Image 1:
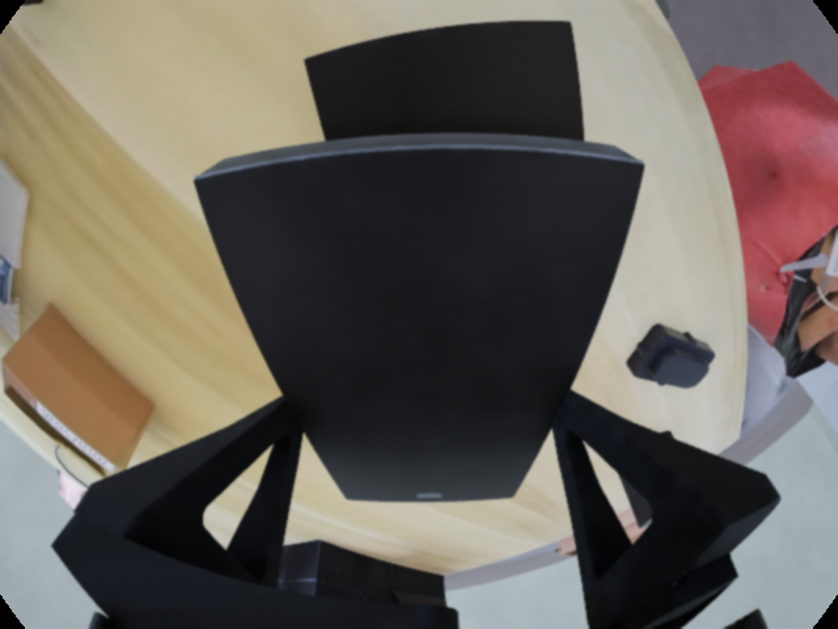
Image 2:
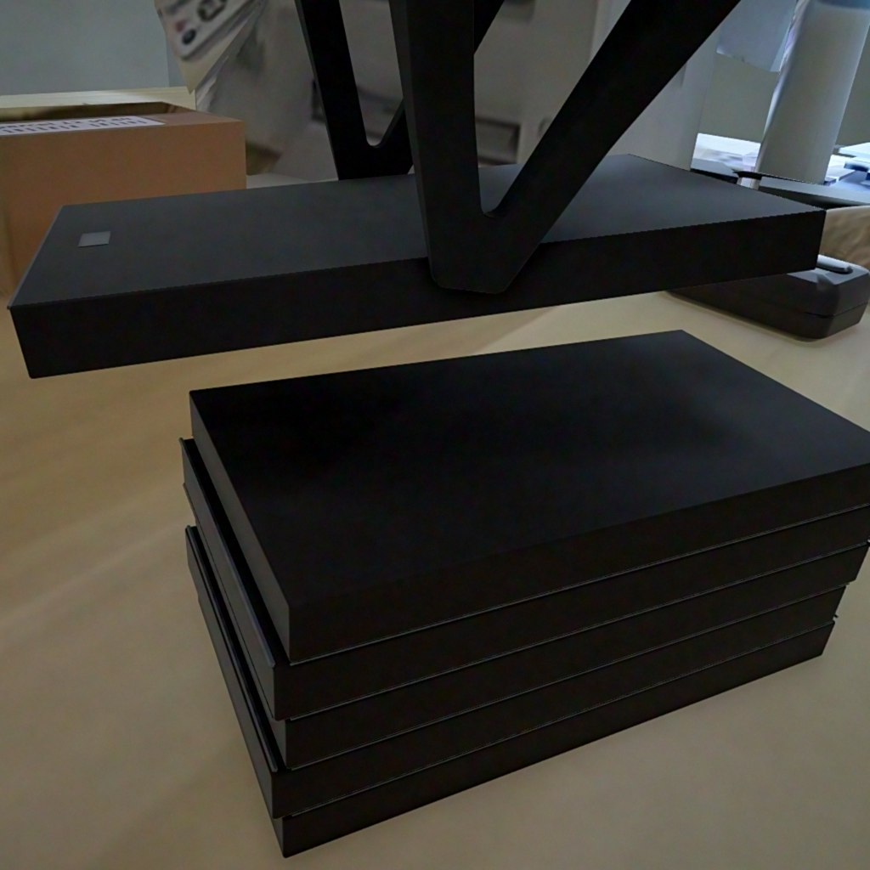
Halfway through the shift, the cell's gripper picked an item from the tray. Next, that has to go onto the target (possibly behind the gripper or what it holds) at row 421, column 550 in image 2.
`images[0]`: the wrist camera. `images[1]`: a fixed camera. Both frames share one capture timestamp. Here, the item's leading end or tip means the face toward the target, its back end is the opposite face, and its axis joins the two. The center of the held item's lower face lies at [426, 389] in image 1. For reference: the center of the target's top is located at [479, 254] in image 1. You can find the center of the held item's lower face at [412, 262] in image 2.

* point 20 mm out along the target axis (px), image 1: [490, 280]
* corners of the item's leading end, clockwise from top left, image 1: [222, 158], [615, 145], [511, 475], [348, 477]
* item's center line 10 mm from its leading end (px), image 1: [426, 413]
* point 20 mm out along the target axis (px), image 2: [562, 349]
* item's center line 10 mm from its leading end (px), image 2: [410, 221]
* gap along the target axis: 35.0 mm
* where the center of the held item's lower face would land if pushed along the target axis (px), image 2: [404, 390]
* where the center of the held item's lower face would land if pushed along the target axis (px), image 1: [421, 327]

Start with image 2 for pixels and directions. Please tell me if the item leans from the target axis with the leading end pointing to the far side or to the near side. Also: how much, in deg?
0.5 deg to the near side

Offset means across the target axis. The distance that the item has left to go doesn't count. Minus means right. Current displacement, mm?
38.8 mm

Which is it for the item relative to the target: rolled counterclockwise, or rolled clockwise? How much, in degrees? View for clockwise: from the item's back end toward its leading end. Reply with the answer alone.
8.9 deg clockwise

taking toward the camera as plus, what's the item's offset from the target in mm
-8.6 mm

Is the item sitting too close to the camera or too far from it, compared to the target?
Too far

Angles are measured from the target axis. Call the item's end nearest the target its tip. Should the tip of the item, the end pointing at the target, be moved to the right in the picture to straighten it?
No

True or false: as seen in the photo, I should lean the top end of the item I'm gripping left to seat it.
False

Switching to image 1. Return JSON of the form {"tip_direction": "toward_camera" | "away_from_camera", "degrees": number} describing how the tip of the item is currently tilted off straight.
{"tip_direction": "toward_camera", "degrees": 5.2}

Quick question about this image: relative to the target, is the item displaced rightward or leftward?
It's displaced leftward.
